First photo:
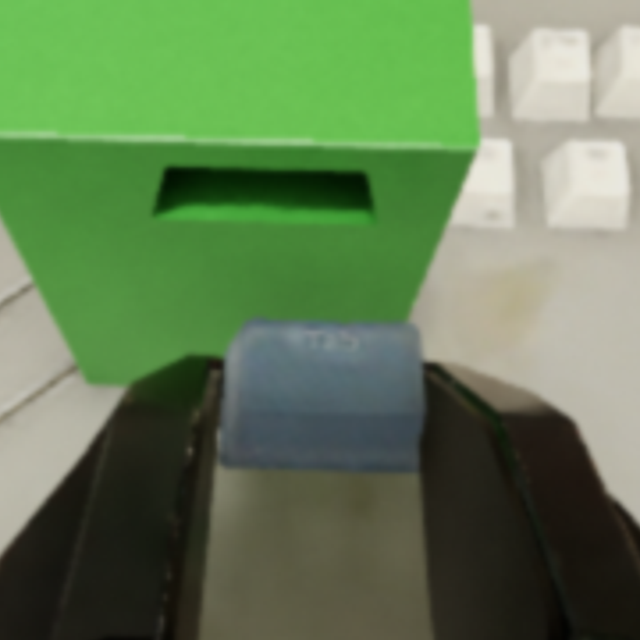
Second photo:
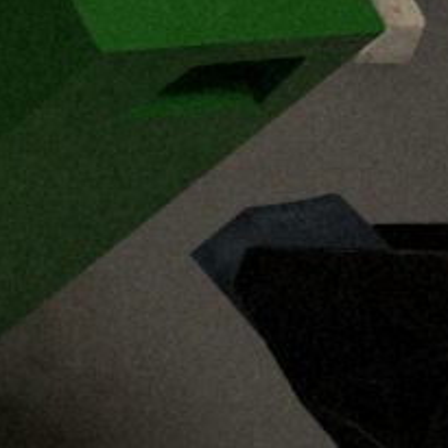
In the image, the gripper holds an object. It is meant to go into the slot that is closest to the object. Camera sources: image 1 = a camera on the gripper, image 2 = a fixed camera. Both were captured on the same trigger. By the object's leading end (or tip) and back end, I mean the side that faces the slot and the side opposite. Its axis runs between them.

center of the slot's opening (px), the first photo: [265, 196]
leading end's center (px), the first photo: [327, 334]
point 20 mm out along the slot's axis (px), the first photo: [260, 339]
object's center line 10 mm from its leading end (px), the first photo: [329, 398]
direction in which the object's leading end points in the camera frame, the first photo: [0.03, -0.85, 0.53]
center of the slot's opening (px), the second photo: [221, 86]
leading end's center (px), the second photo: [269, 218]
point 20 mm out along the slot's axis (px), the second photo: [297, 220]
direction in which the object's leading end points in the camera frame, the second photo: [-0.59, -0.71, 0.38]
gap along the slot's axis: 15 mm
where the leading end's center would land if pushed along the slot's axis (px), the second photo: [214, 121]
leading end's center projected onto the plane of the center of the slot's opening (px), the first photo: [328, 235]
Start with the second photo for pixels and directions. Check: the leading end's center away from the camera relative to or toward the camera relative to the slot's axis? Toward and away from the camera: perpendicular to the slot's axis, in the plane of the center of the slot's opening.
away
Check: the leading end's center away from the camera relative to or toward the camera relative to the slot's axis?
away
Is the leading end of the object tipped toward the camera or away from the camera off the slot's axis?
away
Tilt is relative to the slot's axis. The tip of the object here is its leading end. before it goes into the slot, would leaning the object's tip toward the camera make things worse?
no
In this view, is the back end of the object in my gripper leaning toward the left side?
No
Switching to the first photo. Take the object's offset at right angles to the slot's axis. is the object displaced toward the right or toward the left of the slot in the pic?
toward the right
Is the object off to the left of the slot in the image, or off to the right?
It's off to the right.
